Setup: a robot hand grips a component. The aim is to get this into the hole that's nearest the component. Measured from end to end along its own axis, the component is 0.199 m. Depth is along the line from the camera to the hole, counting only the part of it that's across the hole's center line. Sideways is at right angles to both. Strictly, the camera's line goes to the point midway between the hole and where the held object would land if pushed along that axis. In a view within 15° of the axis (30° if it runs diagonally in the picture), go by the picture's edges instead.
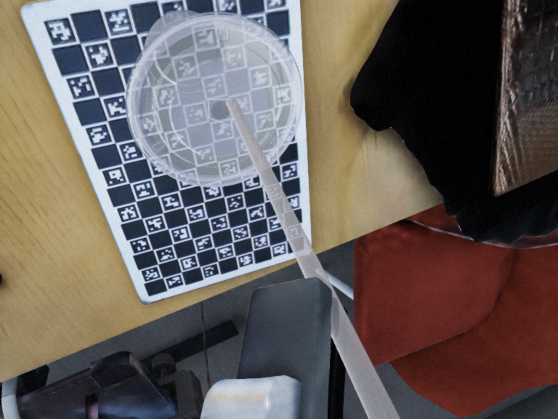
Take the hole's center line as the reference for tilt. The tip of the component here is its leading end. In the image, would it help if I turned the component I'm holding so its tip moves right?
No
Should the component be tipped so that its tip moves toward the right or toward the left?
Its tip should move toward the left.
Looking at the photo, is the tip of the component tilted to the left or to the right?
To the right.
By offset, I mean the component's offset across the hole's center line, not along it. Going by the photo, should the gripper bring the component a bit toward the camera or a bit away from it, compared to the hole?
A bit away from the camera, 8.3 mm.
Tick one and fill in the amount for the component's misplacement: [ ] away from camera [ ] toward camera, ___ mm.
Toward camera, 8.3 mm
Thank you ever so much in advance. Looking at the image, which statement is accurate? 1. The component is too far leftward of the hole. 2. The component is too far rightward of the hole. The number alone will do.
2
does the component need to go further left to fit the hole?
yes
